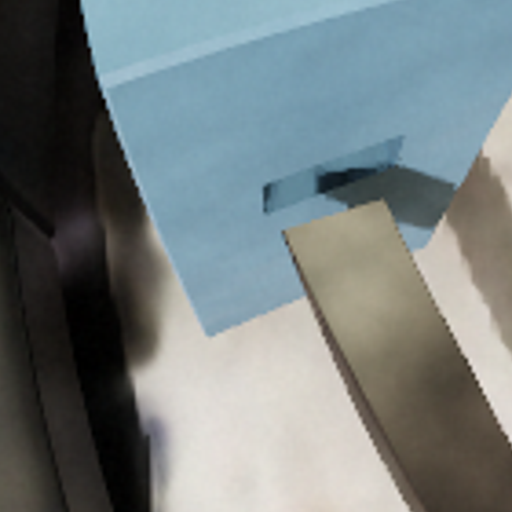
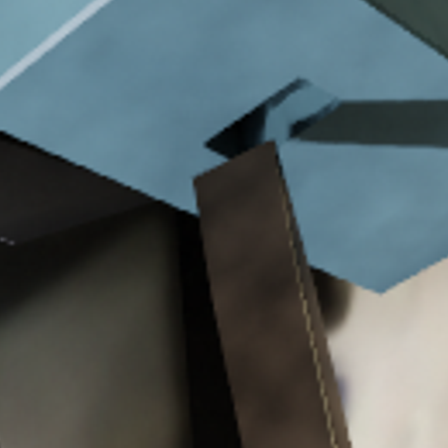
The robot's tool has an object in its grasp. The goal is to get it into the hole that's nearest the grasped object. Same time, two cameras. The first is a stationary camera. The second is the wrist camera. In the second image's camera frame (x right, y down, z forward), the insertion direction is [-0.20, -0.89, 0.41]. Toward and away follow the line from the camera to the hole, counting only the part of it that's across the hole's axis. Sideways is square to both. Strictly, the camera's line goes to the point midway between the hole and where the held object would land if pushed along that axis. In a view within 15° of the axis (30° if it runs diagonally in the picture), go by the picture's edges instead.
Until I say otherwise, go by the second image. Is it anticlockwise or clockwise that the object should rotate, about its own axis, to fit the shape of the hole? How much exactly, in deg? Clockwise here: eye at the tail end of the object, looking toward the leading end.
Anticlockwise, 12°
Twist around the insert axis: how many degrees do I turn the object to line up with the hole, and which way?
12°, counterclockwise
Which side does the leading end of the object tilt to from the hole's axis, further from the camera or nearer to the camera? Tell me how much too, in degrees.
Nearer, 1°
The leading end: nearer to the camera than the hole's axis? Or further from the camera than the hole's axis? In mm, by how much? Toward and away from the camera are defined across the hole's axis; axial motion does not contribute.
Nearer, 3.1 mm
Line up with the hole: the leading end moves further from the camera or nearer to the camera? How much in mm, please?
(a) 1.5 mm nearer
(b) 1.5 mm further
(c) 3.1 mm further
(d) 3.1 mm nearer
c
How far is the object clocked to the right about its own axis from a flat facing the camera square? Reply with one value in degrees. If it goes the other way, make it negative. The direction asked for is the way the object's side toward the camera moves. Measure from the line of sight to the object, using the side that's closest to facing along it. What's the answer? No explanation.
-23
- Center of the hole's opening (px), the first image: (332, 175)
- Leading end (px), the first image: (334, 215)
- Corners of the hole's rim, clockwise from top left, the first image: (262, 185), (406, 133), (394, 166), (263, 215)
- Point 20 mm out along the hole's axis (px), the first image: (423, 370)
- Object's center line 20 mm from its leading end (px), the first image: (435, 430)
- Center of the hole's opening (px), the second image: (272, 124)
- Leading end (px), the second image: (233, 159)
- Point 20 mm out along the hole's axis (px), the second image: (311, 281)
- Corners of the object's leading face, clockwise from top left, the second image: (191, 177), (271, 138), (275, 141), (195, 180)
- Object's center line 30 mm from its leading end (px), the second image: (290, 416)
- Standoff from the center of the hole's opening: 5.3 mm
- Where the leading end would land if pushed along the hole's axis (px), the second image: (223, 118)
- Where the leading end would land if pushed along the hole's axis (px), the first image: (311, 161)
